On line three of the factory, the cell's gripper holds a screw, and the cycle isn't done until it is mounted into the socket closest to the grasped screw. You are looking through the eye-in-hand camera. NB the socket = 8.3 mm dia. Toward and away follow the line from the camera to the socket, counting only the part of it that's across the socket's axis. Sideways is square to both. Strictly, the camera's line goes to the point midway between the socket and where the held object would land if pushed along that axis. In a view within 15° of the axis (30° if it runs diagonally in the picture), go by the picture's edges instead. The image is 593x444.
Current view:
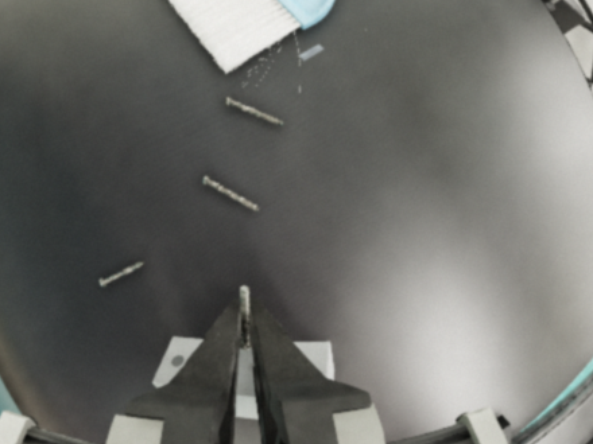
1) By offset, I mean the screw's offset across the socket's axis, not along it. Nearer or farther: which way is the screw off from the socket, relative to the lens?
Farther
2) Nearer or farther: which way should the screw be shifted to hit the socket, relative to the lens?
Nearer
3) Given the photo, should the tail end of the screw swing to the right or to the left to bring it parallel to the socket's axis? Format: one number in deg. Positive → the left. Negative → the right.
14
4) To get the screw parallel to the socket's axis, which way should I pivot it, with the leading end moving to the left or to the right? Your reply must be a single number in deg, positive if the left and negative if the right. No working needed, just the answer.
-14
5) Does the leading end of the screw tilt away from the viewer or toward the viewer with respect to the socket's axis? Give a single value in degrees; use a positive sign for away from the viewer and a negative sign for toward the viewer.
7
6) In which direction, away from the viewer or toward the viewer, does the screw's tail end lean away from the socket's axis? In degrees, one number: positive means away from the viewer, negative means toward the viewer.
-7
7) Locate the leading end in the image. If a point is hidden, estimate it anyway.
(245, 346)
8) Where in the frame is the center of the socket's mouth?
(255, 368)
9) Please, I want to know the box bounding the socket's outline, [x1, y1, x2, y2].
[247, 361, 262, 374]
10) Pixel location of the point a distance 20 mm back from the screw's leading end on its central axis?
(245, 322)
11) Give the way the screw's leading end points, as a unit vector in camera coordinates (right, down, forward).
[0.01, 0.84, 0.55]
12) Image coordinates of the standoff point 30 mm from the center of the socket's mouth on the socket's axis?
(238, 336)
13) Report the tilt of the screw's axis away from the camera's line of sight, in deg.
34
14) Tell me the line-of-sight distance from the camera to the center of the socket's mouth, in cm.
17.3 cm
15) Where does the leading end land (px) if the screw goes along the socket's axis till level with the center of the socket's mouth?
(253, 361)
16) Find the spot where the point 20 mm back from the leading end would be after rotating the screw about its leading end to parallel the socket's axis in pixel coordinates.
(233, 322)
